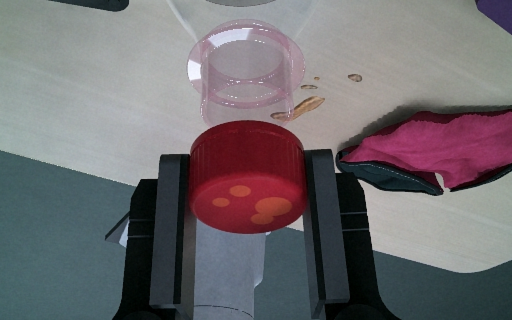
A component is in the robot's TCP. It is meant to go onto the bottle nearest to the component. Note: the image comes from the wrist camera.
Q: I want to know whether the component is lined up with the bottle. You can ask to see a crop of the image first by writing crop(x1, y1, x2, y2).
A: crop(160, 40, 390, 270)
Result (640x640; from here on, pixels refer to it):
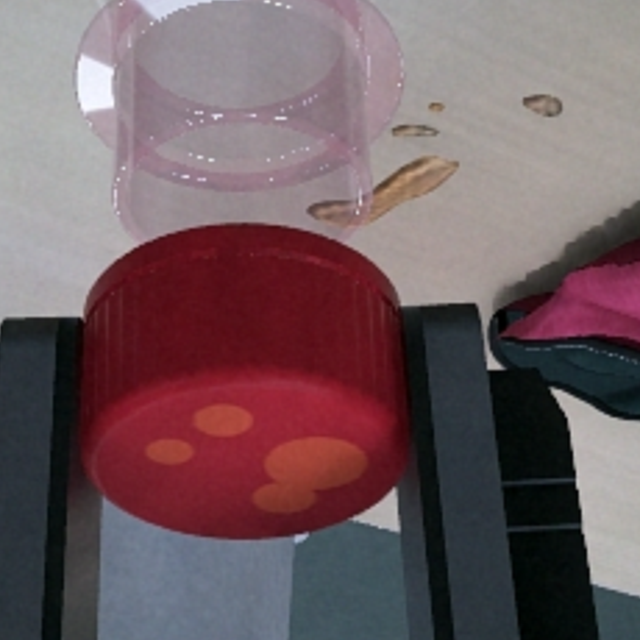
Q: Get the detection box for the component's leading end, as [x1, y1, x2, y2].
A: [83, 221, 401, 406]
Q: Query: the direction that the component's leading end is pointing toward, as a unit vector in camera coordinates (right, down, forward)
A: [-0.01, -0.82, 0.57]
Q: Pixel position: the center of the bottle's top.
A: (243, 202)
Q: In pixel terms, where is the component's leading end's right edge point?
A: (401, 321)
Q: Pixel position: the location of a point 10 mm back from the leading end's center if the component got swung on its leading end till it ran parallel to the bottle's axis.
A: (243, 416)
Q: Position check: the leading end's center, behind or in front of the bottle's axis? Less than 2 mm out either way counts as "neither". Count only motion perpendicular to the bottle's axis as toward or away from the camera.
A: behind
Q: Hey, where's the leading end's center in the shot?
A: (243, 321)
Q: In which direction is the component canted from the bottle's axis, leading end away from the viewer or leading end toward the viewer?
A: away
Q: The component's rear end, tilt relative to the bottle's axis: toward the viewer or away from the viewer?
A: toward
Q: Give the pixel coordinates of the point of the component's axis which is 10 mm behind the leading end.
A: (243, 413)
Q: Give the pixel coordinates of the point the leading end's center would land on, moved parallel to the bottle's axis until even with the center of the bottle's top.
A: (242, 223)
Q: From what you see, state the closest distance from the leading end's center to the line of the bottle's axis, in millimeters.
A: 3.3
